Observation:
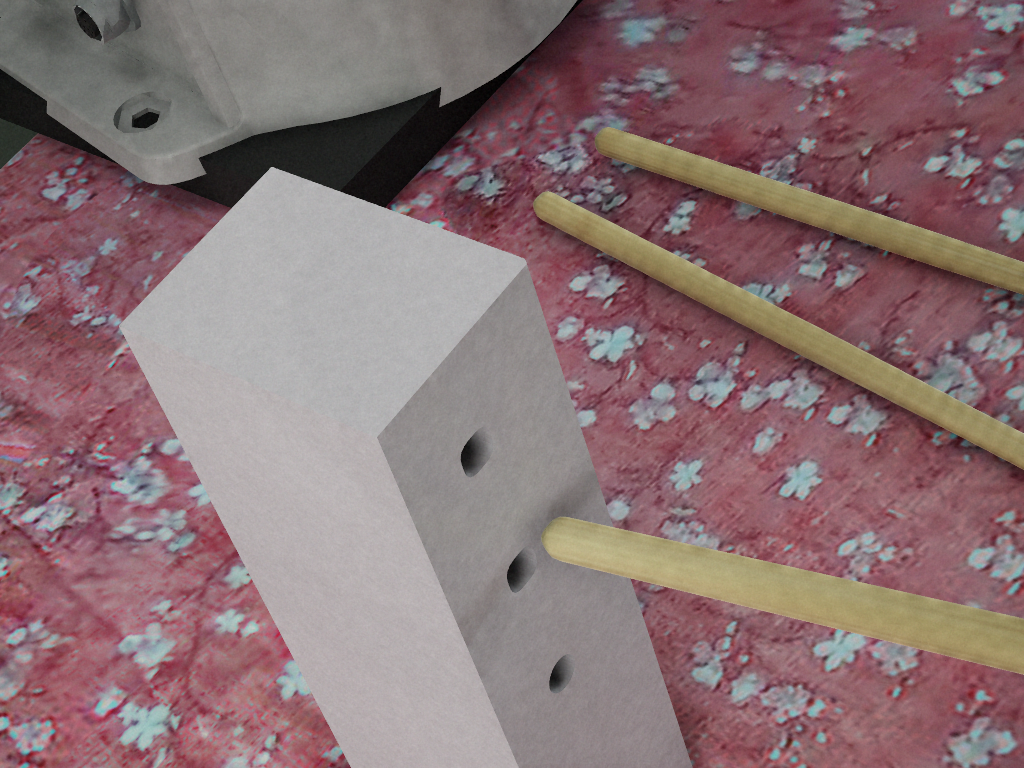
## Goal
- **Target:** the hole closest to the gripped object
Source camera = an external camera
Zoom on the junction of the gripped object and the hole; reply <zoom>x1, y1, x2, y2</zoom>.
<zoom>490, 420, 710, 640</zoom>
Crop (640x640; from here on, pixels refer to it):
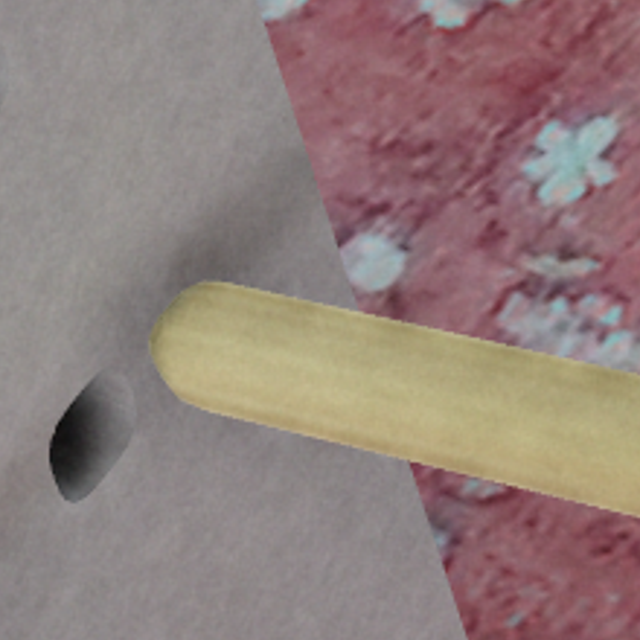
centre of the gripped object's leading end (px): x=175, y=337
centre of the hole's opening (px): x=93, y=434
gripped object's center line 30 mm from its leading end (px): x=550, y=425
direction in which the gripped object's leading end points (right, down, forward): [-0.69, -0.12, 0.71]
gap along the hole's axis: 3.2 mm
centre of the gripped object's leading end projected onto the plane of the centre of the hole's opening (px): x=133, y=318
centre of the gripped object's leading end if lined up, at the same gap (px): x=135, y=453
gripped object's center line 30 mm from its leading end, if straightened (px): x=592, y=521
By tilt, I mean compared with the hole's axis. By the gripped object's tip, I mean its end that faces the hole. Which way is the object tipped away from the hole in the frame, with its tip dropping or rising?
dropping
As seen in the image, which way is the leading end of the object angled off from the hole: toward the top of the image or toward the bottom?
bottom
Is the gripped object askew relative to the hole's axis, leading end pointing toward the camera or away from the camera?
away
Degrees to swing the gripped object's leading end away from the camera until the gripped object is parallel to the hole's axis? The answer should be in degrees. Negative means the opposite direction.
-14.2
